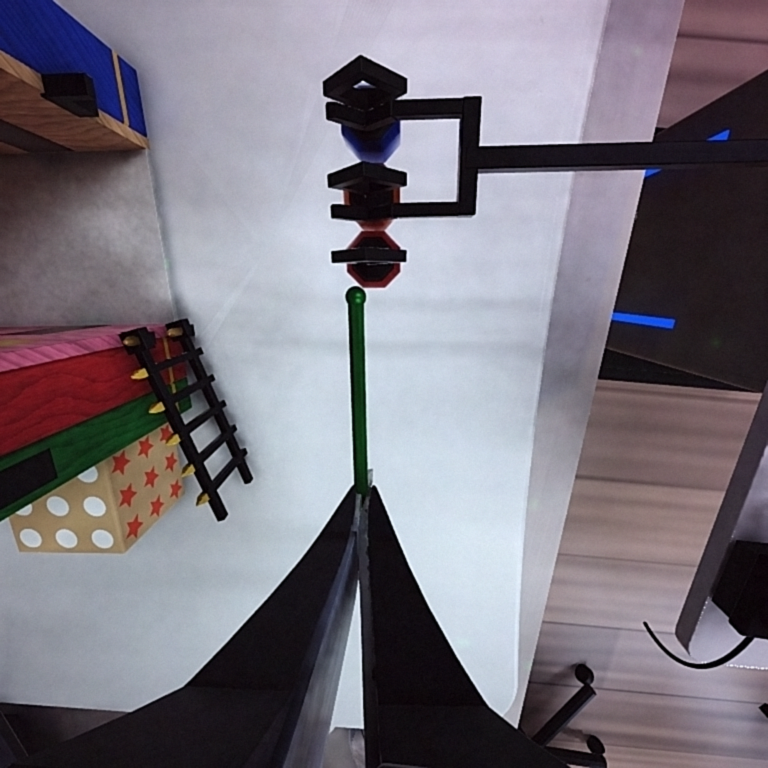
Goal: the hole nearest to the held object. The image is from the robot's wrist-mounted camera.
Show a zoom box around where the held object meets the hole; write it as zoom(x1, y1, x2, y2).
zoom(170, 140, 520, 490)
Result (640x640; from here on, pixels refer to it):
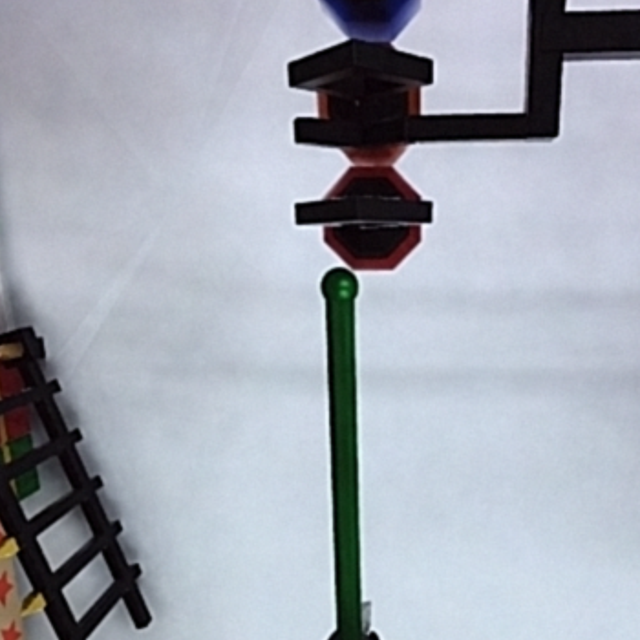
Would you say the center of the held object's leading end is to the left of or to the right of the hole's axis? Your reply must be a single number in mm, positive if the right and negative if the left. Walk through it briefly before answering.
Leading end at (339, 266), hole at (360, 85)
Gap along the axis ≈ 22.8 mm
Pushed straight in, it lands at (333, 81)
Its miss has a component of 27.5 px to the left
Scale that way ≈ 7.75 px/mm
Offset = 27.5 / 7.75 = 3.5 mm
So: -3.5
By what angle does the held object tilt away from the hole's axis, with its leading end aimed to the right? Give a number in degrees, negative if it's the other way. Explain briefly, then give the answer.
Leading end at (339, 266)
50 mm back along its center line: (348, 593)
If it were straight, that would be at (350, 594)
The difference has a component of 1.6 px to the left
At about 6.33 px/mm, that's 1.6 / 6.33 = 0.3 mm
Its rear end leans asin(0.3 / 50) = 0° that way
So: 0
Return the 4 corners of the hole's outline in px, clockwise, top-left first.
(315, 86), (356, 73), (406, 84), (364, 96)
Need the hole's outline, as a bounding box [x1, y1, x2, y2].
[315, 73, 406, 96]
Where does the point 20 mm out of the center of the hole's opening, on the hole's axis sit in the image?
(364, 245)
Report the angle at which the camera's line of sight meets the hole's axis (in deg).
78
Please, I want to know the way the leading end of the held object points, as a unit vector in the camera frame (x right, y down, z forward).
[-0.01, -0.96, -0.28]
